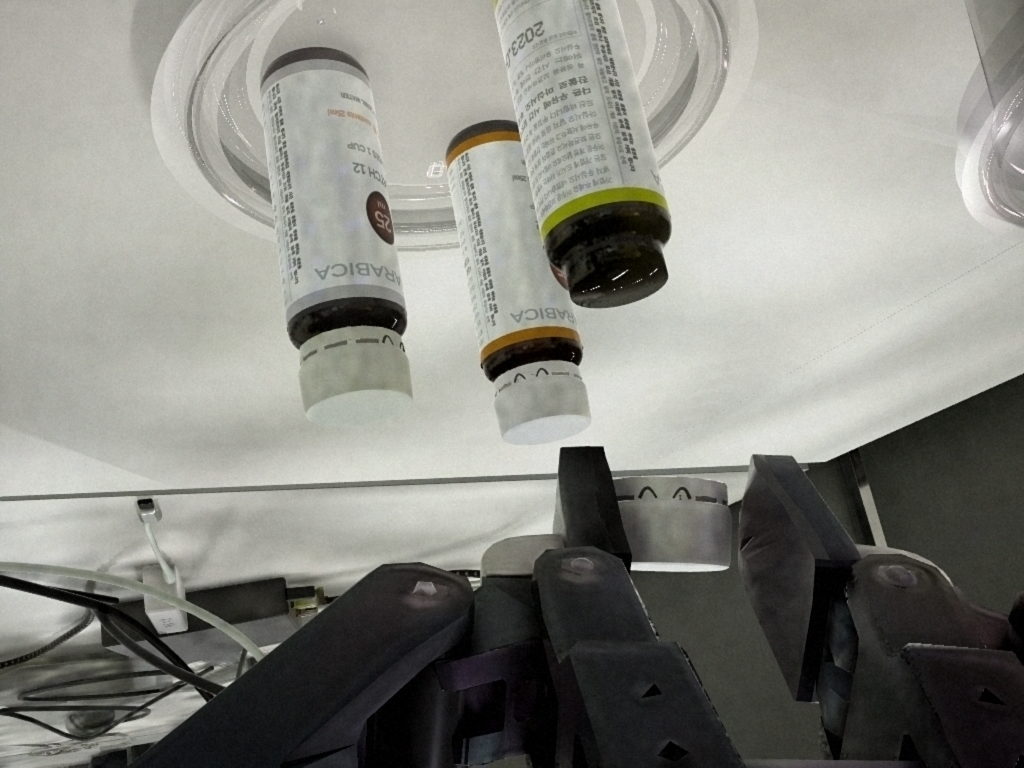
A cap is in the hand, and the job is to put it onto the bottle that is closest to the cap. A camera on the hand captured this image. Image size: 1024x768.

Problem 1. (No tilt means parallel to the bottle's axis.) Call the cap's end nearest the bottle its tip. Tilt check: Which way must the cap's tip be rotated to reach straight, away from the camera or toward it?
The tip must be rotated 4° away from the camera.

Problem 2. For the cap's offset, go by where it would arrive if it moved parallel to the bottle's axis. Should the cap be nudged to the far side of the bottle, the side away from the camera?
Yes

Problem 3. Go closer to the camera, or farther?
Farther.

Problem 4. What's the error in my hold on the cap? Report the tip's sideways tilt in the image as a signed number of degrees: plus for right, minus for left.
13°

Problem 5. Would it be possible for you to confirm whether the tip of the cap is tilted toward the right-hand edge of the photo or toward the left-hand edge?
It is tilted toward the right-hand edge.

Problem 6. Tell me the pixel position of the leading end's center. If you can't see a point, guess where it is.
(663, 484)

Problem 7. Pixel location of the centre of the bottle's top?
(619, 287)

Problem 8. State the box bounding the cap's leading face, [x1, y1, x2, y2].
[600, 475, 726, 492]

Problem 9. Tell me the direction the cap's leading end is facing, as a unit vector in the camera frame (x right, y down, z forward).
[0.03, -0.97, 0.22]

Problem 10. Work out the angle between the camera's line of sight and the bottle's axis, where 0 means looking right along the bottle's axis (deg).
67

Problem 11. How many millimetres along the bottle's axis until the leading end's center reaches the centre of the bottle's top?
39 mm

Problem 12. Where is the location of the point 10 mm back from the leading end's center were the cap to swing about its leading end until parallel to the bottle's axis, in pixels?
(676, 543)

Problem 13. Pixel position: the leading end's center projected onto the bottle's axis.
(666, 491)

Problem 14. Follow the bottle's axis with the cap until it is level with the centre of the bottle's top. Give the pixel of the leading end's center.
(614, 274)
